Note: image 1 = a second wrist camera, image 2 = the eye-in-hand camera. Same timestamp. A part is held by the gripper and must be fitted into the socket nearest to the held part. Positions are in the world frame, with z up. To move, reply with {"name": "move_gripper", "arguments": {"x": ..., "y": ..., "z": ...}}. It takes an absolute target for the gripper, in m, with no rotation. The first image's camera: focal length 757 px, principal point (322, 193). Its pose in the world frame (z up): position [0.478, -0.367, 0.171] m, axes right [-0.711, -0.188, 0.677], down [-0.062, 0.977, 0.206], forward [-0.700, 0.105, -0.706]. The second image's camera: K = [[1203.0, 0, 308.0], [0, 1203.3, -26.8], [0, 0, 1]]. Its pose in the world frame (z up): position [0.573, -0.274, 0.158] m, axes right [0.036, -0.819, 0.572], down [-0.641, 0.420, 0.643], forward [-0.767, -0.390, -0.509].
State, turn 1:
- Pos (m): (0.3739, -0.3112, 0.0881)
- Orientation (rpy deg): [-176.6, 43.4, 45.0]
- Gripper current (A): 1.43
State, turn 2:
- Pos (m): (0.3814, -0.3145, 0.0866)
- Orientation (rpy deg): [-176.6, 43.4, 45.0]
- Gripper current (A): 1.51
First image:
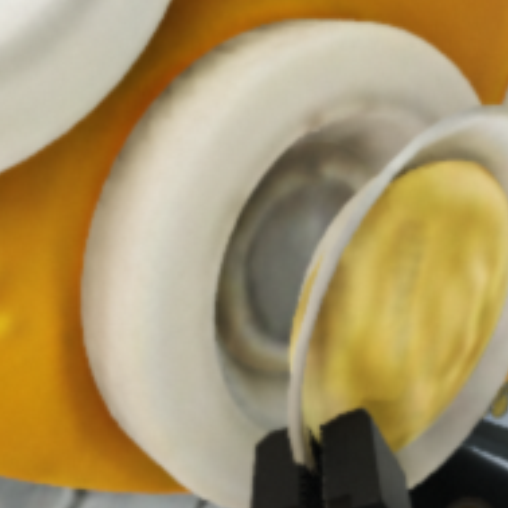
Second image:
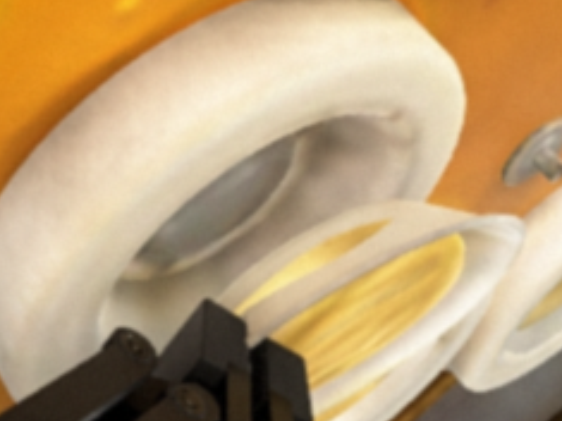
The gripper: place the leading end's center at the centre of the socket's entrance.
{"name": "move_gripper", "arguments": {"x": 0.3753, "y": -0.3117, "z": 0.0740}}
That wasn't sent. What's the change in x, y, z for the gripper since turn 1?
(0.0075, -0.0033, -0.0015)
